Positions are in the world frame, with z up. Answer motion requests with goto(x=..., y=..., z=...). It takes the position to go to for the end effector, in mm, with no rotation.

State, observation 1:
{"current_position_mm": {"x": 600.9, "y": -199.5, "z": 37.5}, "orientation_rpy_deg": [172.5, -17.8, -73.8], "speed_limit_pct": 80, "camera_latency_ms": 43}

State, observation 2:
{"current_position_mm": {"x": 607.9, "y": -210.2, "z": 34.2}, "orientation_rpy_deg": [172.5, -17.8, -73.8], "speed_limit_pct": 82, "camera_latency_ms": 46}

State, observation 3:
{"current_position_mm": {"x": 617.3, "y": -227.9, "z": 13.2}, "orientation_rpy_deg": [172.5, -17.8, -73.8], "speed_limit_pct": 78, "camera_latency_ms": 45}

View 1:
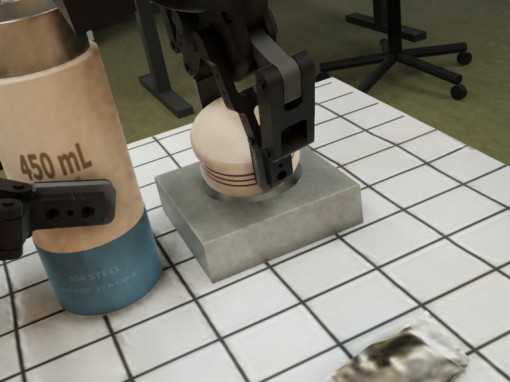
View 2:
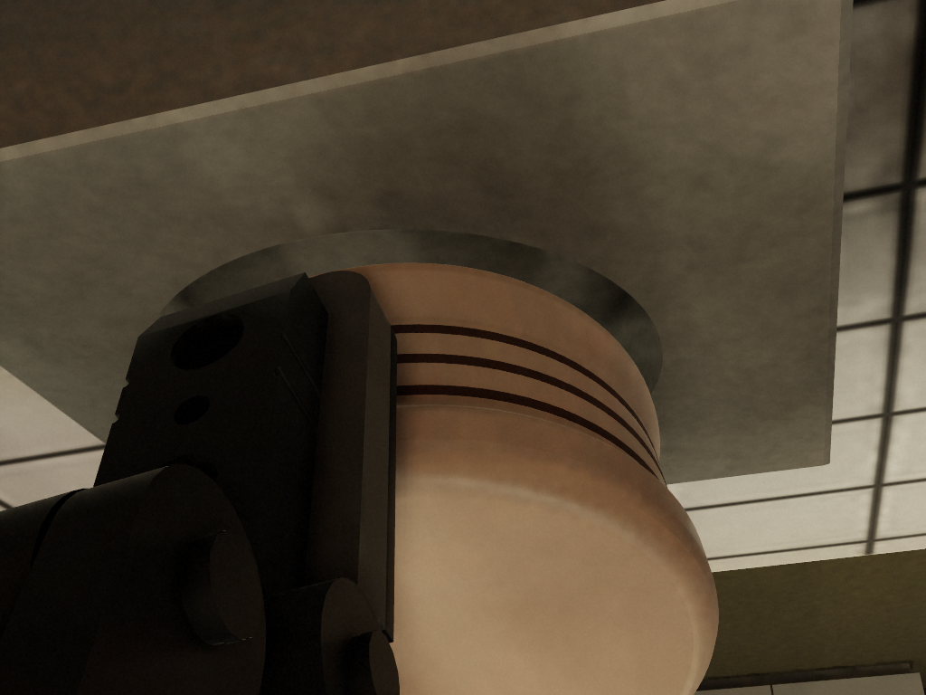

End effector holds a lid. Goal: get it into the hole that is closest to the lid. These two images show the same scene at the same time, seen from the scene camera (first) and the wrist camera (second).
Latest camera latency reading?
45 ms
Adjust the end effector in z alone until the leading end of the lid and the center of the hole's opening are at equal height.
goto(x=617.3, y=-227.9, z=0.2)
